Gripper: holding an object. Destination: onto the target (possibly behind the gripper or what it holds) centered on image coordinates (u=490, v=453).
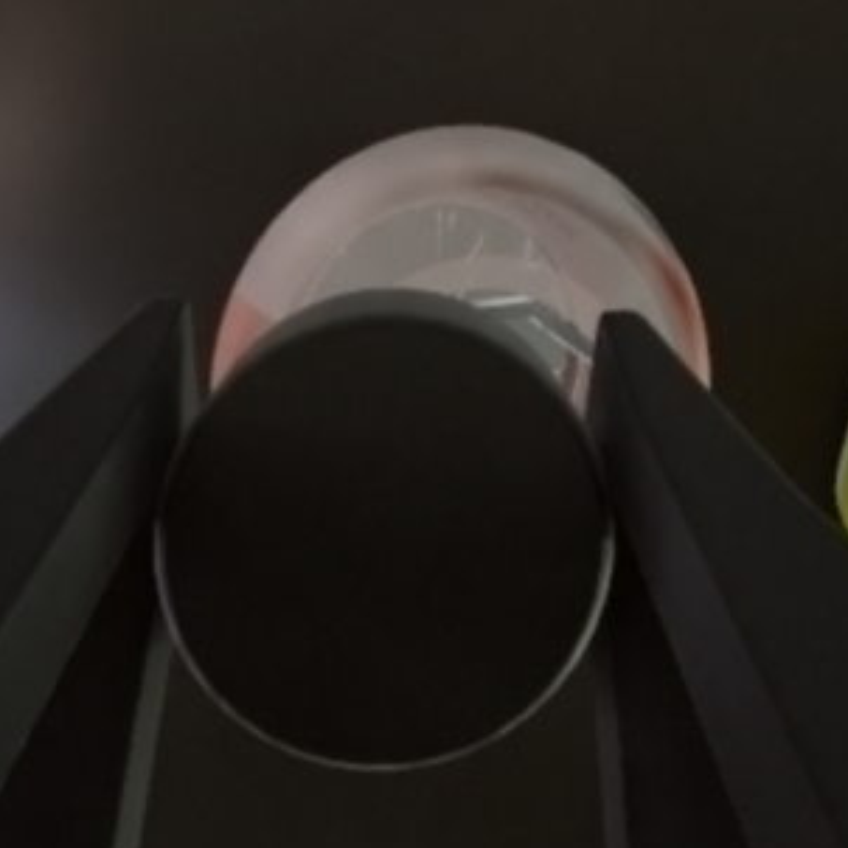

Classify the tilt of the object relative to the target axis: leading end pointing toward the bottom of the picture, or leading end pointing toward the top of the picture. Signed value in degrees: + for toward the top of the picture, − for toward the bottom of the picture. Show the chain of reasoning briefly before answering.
Leading end at (386, 500)
10 mm back along its center line: (385, 535)
If it were straight, that would be at (385, 525)
The difference has a component of 9.5 px toward the bottom of the picture
At about 13.91 px/mm, that's 9.5 / 13.91 = 0.7 mm
Its tail end leans asin(0.7 / 10) = 4° that way, so its leading end points toward the top of the picture
Answer: +4
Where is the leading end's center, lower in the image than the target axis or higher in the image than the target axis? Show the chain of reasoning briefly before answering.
Leading end at (386, 500), target at (490, 453)
Gap along the axis ≈ 15.6 mm
Pushed straight on, it lands at (387, 469)
Its miss has a component of 15.6 px toward the bottom of the picture
Scale that way ≈ 11.26 px/mm
Offset = 15.6 / 11.26 = 1.4 mm
Answer: Lower
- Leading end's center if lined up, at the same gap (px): (503, 481)
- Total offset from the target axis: 8.7 mm
